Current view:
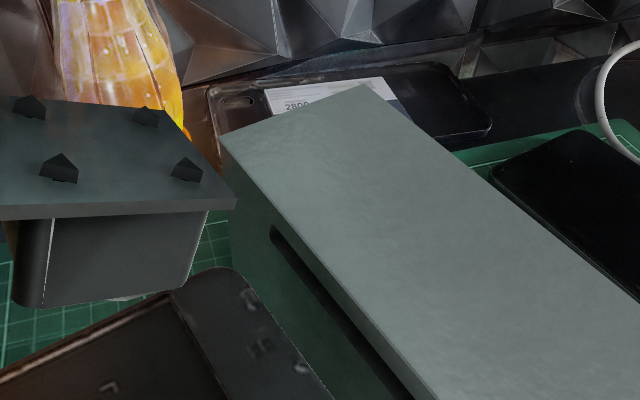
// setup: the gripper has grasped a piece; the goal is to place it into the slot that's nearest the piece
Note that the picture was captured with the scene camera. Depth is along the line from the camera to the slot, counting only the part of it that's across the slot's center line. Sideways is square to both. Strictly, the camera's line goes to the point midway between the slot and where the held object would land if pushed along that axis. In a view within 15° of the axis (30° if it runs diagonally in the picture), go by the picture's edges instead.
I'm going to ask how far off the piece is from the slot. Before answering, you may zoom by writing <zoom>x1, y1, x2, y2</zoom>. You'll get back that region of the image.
<zoom>100, 20, 480, 400</zoom>
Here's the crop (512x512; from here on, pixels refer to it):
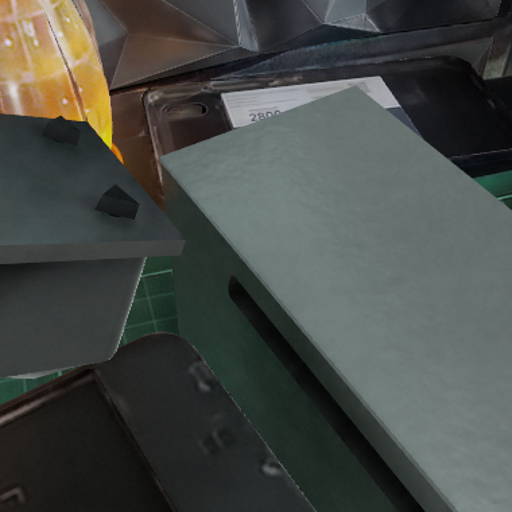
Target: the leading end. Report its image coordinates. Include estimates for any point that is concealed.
(260,433)
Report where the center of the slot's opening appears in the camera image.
(322,400)
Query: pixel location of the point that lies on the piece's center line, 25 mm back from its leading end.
(143,503)
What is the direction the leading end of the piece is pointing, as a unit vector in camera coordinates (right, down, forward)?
[0.82, -0.39, 0.42]
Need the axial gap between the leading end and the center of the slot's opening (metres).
0.0126 m
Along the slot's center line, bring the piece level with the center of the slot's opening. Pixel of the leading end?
(312,402)
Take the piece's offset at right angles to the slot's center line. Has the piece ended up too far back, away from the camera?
Yes
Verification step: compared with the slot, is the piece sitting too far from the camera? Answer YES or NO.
YES
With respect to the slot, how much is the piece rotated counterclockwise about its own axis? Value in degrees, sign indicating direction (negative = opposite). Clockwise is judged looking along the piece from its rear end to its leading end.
5
